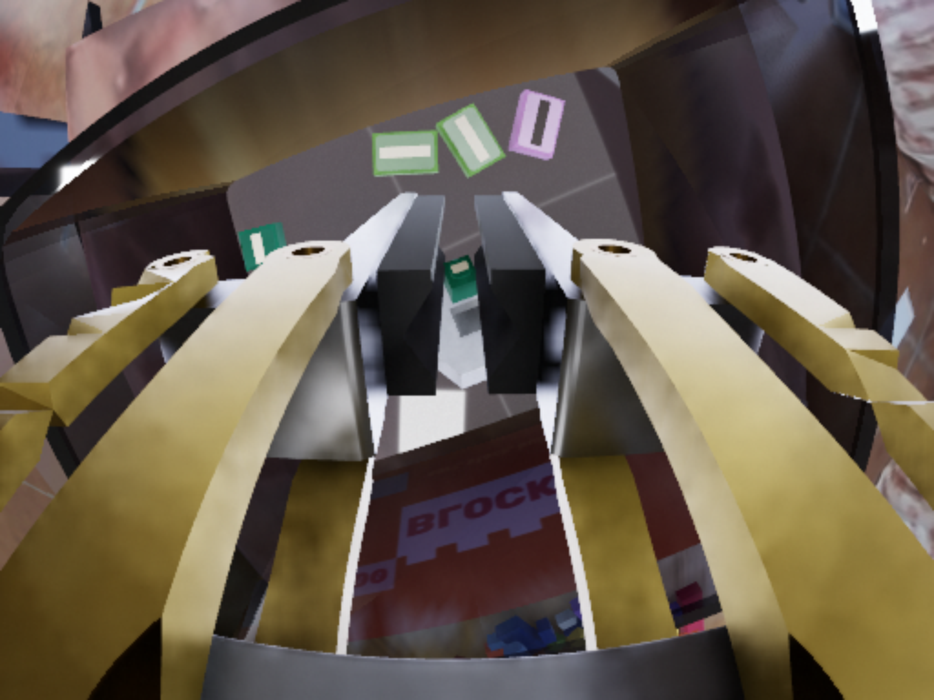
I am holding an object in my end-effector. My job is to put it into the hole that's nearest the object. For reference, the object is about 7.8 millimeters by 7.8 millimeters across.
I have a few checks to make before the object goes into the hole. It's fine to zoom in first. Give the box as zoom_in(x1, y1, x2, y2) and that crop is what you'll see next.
zoom_in(390, 190, 580, 380)
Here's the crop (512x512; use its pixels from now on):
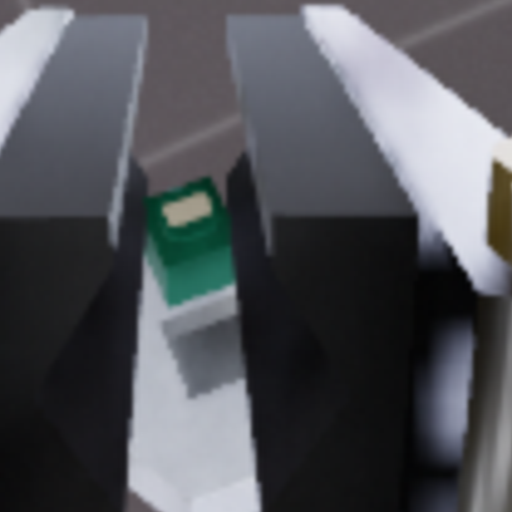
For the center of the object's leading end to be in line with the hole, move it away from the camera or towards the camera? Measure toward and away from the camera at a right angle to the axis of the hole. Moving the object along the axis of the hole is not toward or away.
Away
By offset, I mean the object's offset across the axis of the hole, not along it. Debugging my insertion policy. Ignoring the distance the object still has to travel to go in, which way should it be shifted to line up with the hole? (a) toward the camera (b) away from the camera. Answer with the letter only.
b
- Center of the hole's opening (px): [215, 344]
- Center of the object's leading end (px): [189, 263]
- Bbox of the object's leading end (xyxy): [140, 220, 238, 308]
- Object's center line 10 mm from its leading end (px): [188, 218]
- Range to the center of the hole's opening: 15.7 cm
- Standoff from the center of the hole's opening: 27.7 mm
